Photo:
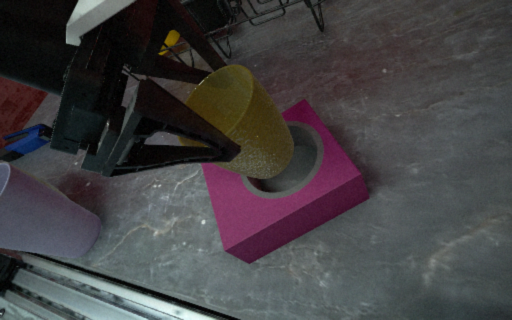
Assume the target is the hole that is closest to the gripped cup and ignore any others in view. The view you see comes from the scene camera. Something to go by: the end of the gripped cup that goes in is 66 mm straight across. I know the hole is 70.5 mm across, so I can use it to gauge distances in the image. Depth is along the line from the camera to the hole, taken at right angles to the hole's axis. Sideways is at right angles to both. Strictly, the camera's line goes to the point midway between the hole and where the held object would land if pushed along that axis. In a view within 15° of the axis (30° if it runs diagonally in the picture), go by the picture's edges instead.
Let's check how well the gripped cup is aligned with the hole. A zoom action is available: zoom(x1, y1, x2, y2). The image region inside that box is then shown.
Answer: zoom(170, 60, 340, 230)
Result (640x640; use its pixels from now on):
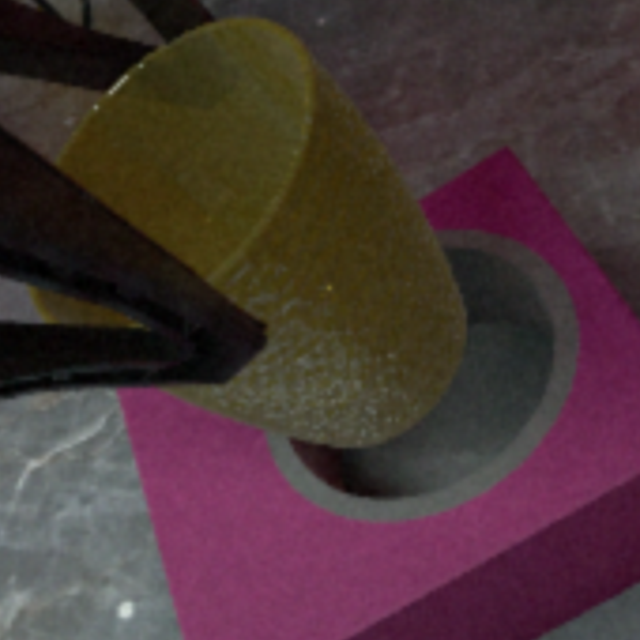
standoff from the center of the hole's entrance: 3.6 mm
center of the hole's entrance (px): (411, 365)
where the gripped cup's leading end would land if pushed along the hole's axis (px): (382, 362)
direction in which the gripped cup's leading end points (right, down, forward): [0.56, 0.43, 0.71]
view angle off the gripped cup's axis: 43°
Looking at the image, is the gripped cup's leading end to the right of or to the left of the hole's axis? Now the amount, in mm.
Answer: left, 5.0 mm
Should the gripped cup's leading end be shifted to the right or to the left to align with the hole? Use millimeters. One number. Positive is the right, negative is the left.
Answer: 5.0
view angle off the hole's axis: 39°
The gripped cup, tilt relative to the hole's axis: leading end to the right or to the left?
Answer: right
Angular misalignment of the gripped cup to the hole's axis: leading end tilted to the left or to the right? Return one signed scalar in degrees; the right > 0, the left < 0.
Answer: 9
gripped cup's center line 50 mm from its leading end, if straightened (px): (281, 230)
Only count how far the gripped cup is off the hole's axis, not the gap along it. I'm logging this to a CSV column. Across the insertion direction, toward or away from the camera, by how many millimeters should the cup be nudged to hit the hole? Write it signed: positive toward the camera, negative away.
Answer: 6.3
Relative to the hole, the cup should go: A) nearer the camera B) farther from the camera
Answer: A
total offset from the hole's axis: 8.1 mm
